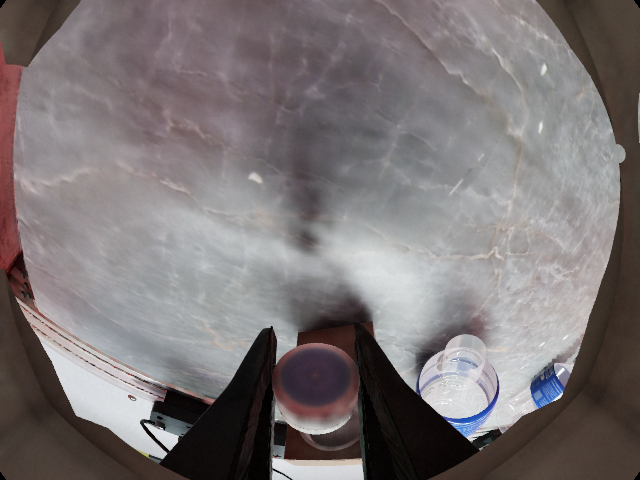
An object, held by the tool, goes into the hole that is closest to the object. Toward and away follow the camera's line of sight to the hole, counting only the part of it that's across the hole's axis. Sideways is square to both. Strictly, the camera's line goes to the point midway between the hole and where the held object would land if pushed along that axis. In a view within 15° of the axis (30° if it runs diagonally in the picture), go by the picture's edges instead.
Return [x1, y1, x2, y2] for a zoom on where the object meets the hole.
[230, 320, 390, 480]
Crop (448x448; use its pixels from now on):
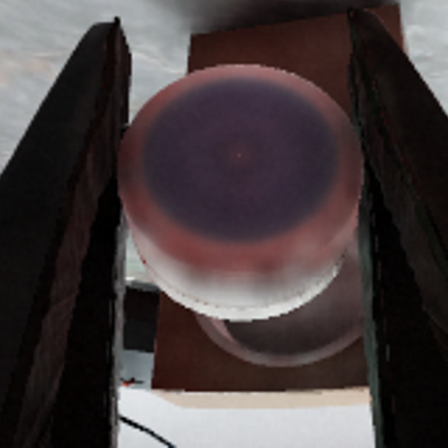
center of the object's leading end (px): [242, 220]
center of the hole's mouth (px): [287, 269]
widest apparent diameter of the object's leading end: 220 px
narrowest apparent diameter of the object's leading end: 189 px
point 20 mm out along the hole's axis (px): [255, 227]
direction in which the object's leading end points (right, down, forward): [0.01, 0.84, 0.54]
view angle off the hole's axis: 24 deg
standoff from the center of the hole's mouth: 27 mm
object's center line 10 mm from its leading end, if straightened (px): [220, 191]
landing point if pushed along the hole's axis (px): [289, 280]
